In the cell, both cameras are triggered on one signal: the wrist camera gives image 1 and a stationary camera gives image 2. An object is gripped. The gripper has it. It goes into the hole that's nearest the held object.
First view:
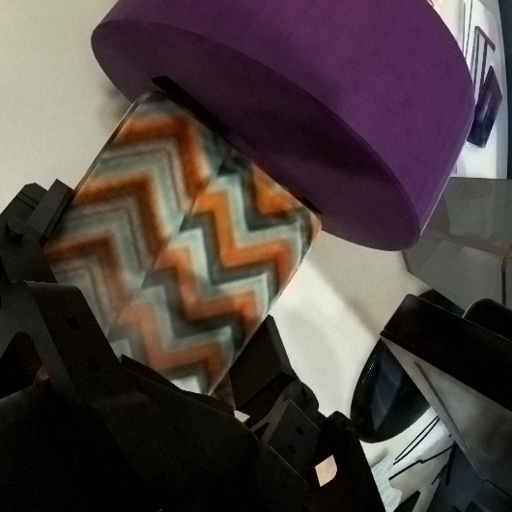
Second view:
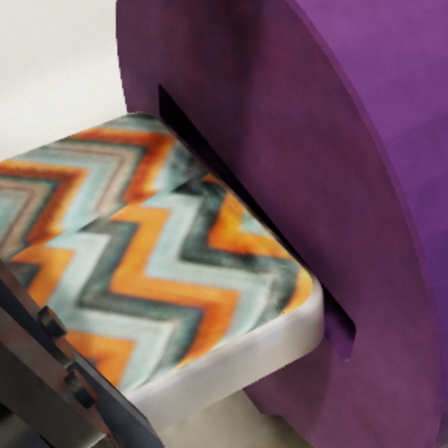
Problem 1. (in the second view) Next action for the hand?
Turn the object 11.2 degrees clockwise, as seen from its rear end. Shift the object 1.7 mm toward the bottom of the picture and 0.7 mm away from the viewer. Then slide it straight in.
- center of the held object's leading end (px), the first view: (242, 155)
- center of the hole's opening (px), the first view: (245, 151)
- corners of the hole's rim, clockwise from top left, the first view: (148, 79), (165, 74), (324, 215), (300, 207)
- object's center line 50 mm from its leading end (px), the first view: (160, 276)
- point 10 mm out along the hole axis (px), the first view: (230, 174)
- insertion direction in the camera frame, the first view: [0.55, -0.84, 0.00]
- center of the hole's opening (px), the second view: (245, 211)
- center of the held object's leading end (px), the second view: (233, 208)
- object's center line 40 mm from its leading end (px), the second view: (66, 282)
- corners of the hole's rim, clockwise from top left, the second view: (157, 80), (357, 326), (348, 366), (160, 125)
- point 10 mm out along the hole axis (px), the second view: (206, 229)
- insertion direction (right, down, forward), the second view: [0.84, -0.37, 0.39]
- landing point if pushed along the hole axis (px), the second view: (243, 204)
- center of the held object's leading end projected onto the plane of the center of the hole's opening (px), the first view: (246, 149)
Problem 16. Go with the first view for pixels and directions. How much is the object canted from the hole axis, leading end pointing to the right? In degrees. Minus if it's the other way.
0.8
